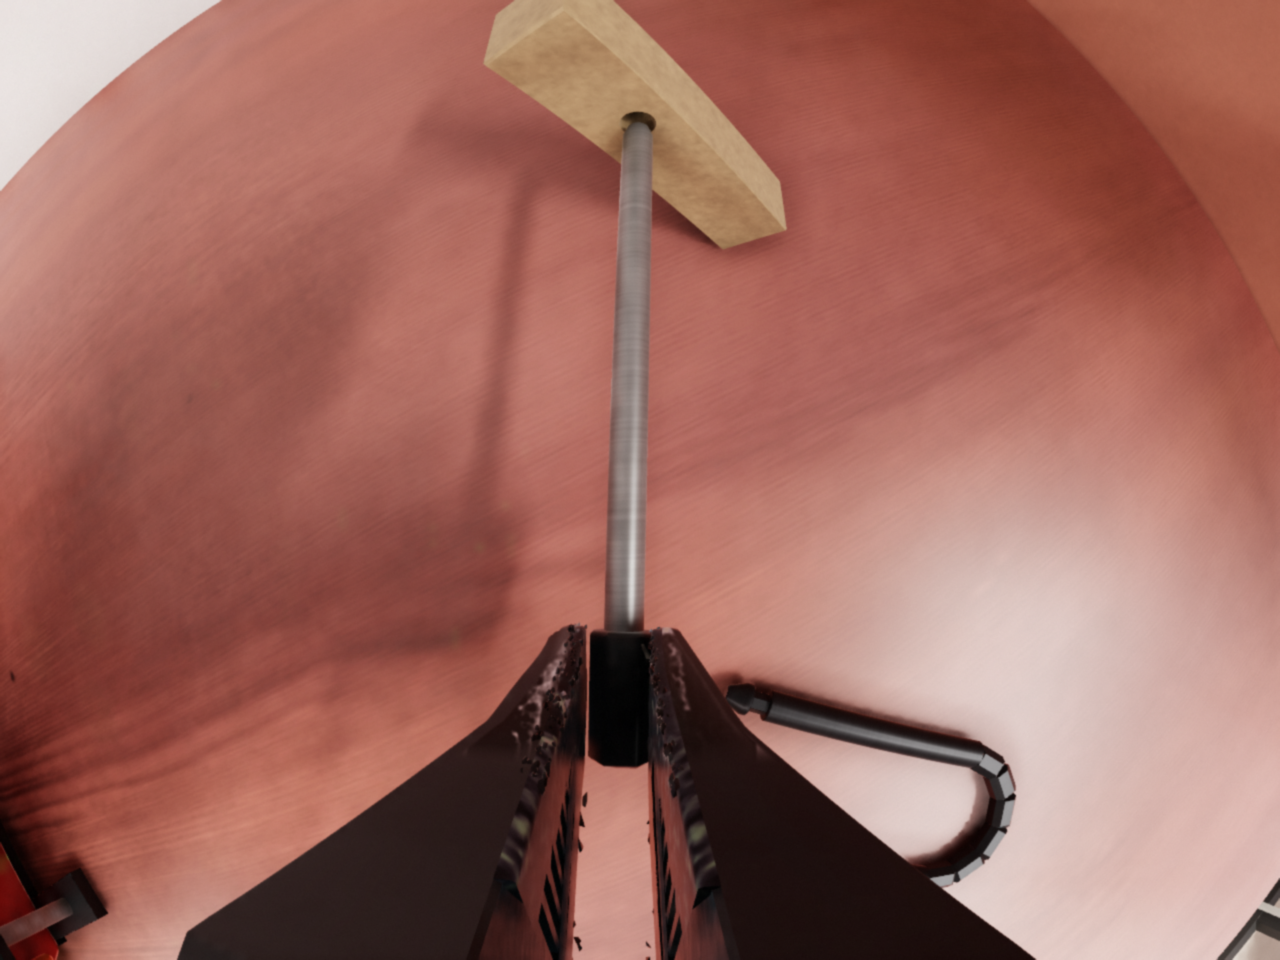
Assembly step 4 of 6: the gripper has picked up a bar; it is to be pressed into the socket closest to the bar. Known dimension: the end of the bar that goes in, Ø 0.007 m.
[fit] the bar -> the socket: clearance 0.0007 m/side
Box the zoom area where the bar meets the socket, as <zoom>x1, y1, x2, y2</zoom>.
<zoom>560, 80, 710, 230</zoom>
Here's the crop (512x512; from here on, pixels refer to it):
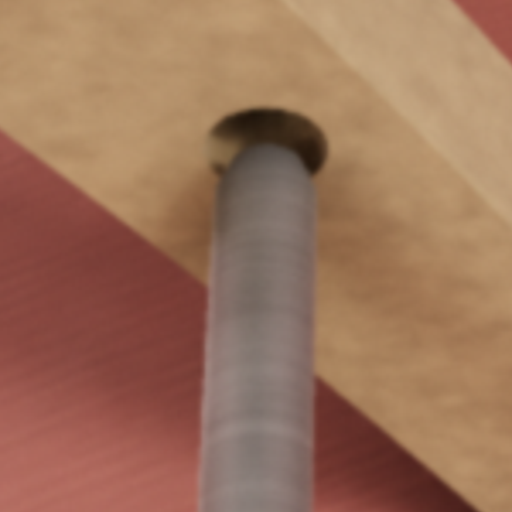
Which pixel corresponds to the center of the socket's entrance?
(265, 149)
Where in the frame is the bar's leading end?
(266, 167)
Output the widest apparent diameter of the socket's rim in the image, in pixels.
125
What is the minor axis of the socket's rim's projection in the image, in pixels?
82
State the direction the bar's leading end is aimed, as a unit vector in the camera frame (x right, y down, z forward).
[0.02, -0.98, 0.18]
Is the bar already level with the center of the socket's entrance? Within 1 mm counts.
yes
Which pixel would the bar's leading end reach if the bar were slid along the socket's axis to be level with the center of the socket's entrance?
(266, 165)
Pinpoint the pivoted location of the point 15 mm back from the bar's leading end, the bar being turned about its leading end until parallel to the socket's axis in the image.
(266, 326)
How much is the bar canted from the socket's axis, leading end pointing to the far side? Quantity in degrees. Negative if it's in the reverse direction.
1
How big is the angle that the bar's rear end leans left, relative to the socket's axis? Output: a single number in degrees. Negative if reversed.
1
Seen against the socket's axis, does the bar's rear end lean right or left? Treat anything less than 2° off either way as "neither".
neither
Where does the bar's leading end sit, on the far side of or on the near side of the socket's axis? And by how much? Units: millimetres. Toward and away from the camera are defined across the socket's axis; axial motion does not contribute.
2 mm to the far side
